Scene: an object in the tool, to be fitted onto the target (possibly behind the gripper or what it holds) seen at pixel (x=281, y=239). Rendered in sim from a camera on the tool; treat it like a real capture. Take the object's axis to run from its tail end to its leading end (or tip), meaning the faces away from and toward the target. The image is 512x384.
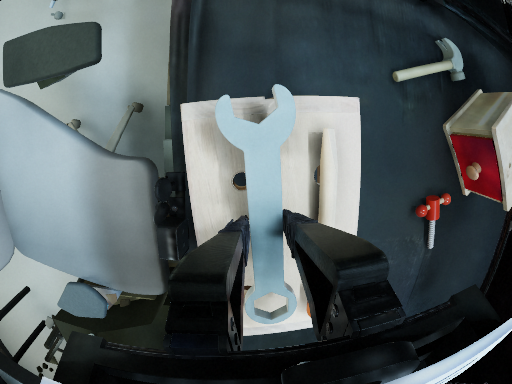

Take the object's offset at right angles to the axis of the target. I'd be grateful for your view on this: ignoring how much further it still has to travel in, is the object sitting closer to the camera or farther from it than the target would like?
closer
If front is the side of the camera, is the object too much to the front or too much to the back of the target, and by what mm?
Too much to the front, 26 mm.
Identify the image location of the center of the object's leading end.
x=266, y=222
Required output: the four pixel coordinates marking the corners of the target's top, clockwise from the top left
x=179, y=103, x=360, y=96, x=344, y=321, x=216, y=337
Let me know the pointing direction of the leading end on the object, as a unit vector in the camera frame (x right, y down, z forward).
[-0.05, -0.25, 0.97]
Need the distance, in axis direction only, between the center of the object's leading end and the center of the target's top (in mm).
21
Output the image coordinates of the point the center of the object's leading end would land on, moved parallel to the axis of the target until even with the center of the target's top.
x=263, y=211
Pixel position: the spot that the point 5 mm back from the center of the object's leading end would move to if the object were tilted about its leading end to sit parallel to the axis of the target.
x=267, y=225
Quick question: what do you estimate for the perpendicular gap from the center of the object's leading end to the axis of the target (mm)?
27
